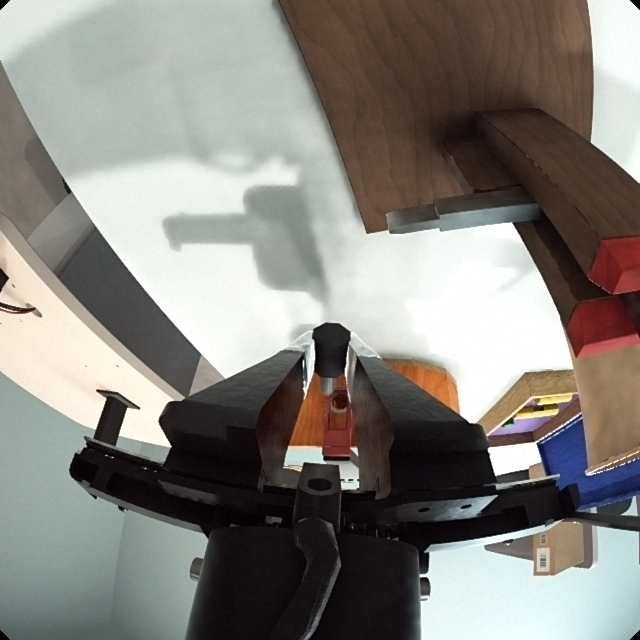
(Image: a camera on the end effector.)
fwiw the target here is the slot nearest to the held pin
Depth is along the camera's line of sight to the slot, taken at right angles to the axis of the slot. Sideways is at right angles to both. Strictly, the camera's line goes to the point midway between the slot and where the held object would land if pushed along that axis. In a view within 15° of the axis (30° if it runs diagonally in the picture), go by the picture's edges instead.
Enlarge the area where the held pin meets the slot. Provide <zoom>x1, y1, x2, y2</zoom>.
<zoom>260, 340, 370, 450</zoom>
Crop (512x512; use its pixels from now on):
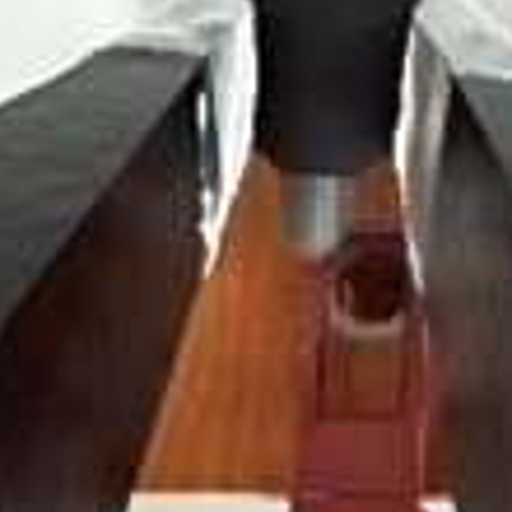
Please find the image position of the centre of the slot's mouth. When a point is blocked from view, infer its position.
(365, 325)
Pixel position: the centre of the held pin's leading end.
(312, 242)
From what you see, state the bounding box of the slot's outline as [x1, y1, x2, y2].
[319, 238, 408, 416]
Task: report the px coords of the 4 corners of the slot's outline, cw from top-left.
(332, 240), (408, 238), (399, 415), (319, 416)
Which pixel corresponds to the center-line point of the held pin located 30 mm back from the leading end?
(326, 63)
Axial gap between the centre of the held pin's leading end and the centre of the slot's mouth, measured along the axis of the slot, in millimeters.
23 mm
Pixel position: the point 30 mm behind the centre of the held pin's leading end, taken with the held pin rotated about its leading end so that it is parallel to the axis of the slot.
(240, 116)
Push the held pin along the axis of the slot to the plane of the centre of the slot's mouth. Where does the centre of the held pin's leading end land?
(353, 314)
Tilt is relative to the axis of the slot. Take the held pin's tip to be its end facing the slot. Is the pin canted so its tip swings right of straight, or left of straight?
Left
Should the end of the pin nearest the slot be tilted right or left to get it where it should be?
right
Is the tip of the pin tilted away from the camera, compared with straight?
No
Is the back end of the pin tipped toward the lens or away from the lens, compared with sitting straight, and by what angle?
Away from the lens, 3°
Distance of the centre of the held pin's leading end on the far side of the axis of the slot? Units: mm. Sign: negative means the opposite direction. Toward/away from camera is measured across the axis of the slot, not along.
2
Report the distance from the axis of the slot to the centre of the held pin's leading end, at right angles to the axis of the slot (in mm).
2 mm
